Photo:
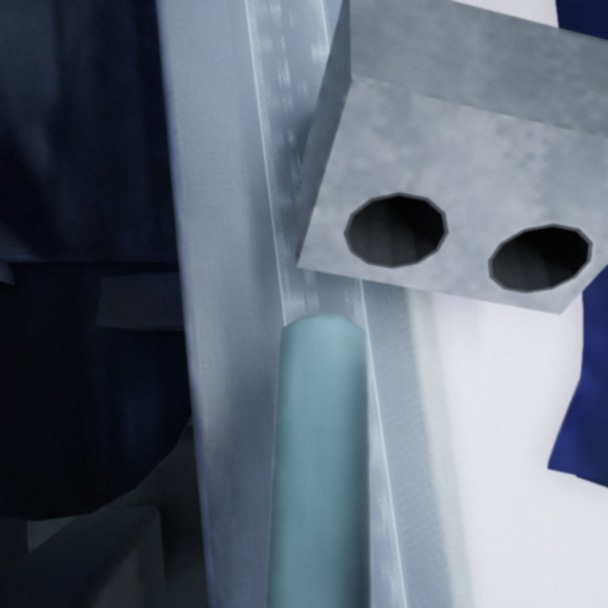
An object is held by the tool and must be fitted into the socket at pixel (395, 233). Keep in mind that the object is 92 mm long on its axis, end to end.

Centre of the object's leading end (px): (323, 323)
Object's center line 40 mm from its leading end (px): (318, 539)
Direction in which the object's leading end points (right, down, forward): [0.04, -0.91, 0.41]
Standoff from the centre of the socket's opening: 17.6 mm
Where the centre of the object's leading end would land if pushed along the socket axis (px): (325, 261)
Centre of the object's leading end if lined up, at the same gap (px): (401, 297)

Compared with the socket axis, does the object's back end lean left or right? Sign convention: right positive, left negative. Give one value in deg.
-1

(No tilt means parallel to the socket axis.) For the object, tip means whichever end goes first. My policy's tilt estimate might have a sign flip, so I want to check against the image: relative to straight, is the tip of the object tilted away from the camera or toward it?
The tip is tilted toward the camera.

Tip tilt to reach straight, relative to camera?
16° away from the camera.

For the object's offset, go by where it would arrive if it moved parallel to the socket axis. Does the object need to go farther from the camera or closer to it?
Closer to the camera, by 7.7 mm.

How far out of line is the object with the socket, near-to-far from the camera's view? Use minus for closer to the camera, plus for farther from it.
+7.7 mm

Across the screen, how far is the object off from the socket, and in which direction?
15.2 mm to the left

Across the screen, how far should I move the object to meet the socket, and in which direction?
15.2 mm to the right
